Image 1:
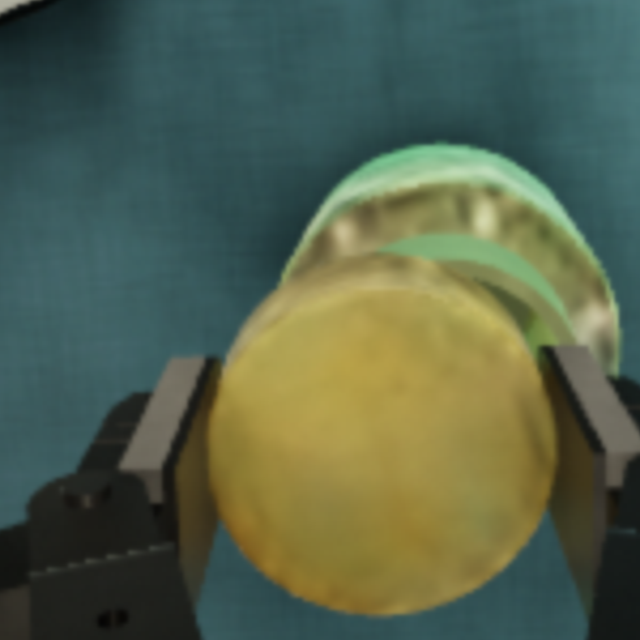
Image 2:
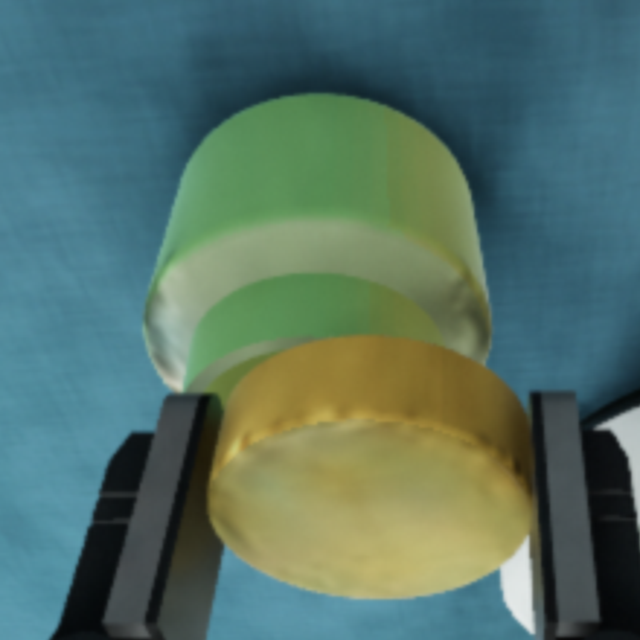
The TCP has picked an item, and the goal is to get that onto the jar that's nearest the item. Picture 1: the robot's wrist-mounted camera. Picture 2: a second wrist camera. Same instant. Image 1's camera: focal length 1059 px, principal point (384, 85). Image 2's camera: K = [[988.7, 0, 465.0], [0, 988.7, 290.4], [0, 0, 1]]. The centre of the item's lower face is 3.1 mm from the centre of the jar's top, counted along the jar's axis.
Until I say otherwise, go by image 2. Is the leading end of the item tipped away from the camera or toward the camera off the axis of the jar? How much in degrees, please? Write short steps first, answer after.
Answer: If it were straight, the item would be seen about 53° from end-on
It's seen about 53° from end-on
Its back end leans 53 - 53 = 0°
Final answer: 0 degrees
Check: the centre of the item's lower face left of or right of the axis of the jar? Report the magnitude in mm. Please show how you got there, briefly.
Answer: Leading end at (377, 437), jar at (316, 427)
Gap along the axis ≈ 3.1 mm
Pushed straight on, it lands at (377, 421)
Its miss has a component of 60.9 px right
Scale that way ≈ 6.44 px/mm
Offset = 60.9 / 6.44 = 9.5 mm
Final answer: Right, 9.5 mm
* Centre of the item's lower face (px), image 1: (380, 407)
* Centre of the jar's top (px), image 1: (445, 394)
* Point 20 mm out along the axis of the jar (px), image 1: (447, 461)
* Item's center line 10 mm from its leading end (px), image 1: (381, 440)
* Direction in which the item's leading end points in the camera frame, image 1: [-0.02, -0.15, 0.99]
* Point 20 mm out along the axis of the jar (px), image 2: (310, 539)
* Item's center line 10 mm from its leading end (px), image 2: (373, 492)
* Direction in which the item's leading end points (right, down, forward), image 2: [0.00, -0.70, 0.71]
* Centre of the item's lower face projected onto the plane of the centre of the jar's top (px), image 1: (381, 398)
